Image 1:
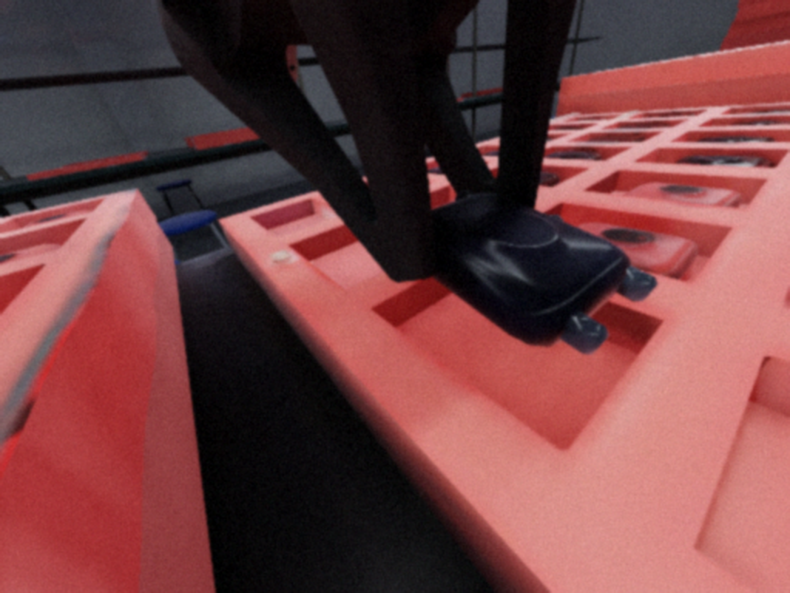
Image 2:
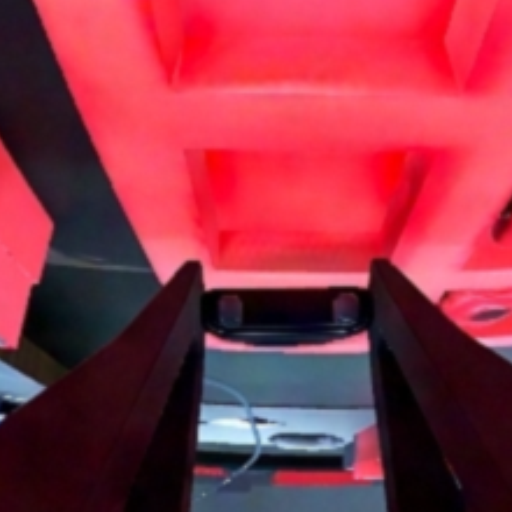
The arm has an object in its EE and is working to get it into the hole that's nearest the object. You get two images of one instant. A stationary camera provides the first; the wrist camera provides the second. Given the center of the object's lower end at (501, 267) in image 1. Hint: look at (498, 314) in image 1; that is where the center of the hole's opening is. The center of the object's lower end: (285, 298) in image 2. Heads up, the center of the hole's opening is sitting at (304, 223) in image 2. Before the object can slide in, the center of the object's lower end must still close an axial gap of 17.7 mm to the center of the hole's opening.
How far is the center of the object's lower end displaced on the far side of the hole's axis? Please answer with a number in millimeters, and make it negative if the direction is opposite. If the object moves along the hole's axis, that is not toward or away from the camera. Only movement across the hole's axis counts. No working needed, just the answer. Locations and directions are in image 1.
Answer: -4.6
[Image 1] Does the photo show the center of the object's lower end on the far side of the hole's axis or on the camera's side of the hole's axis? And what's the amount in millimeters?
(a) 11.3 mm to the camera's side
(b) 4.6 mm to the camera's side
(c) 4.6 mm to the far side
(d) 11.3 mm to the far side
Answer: b
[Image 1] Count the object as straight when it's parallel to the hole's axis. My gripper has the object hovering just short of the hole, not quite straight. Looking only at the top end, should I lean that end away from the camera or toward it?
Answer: Away from the camera.
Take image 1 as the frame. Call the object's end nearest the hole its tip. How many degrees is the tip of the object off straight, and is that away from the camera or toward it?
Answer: 5°, away from the camera
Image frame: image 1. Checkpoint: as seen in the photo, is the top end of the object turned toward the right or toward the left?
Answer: right
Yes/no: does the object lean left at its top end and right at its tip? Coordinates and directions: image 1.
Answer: no
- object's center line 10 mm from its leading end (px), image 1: (515, 229)
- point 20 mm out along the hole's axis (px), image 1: (504, 249)
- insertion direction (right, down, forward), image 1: [0.13, 0.82, 0.55]
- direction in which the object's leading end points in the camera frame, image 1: [-0.03, 0.73, 0.68]
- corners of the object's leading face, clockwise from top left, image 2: (194, 286), (379, 283), (350, 305), (216, 307)
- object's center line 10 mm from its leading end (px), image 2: (285, 343)
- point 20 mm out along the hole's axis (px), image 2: (303, 305)
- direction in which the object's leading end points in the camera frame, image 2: [0.00, -0.92, 0.38]
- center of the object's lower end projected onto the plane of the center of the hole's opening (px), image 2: (287, 227)
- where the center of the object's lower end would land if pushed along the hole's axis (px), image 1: (497, 324)
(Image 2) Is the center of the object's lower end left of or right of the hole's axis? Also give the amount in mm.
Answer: 4.0 mm left
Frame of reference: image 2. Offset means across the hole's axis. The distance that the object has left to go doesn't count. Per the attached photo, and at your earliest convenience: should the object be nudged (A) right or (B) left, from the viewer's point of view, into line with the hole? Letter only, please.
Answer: A
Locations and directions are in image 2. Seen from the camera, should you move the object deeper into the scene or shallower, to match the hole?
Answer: Shallower
